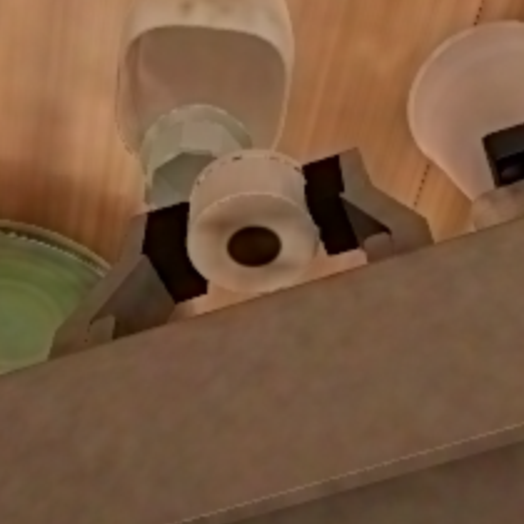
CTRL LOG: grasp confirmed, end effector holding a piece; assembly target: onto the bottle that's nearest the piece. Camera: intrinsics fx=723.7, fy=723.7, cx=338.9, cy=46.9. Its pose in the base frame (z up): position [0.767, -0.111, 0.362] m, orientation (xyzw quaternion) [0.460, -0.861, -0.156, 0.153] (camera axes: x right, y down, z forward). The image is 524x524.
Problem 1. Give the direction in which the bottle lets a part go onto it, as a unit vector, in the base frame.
[0.00, 0.00, -1.00]
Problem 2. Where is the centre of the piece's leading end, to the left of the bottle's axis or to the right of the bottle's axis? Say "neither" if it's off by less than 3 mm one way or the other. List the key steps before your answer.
Leading end at (254,197), bottle at (193,189)
Gap along the axis ≈ 4.4 mm
Pushed straight on, it lands at (253,187)
Its miss has a component of 60.0 px right
Scale that way ≈ 3.9 px/mm
Offset = 60.0 / 3.9 = 15.4 mm
Answer: right
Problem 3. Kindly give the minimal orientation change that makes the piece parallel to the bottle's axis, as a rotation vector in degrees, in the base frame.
[3, 3, 0]
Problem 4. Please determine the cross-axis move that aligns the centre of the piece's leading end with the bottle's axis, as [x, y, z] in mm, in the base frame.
[8.9, 12.6, 0.0]
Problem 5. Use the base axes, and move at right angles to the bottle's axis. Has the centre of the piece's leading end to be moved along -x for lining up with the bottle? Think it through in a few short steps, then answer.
Move right ≈ -15.4 mm, along [-0.61, -0.79, 0.00]
Move to the far side ≈ 0.7 mm, along [-0.79, 0.61, 0.00]
x: -15.4 × -0.61 + 0.7 × -0.79 = 8.8 mm
Answer: no
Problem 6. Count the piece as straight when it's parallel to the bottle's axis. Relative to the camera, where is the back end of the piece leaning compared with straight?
Away from the camera
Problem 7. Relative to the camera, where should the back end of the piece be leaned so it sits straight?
Toward the camera
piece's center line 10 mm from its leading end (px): (254,224)
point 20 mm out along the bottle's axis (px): (188,239)
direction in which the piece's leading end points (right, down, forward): [-0.11, -0.48, 0.87]
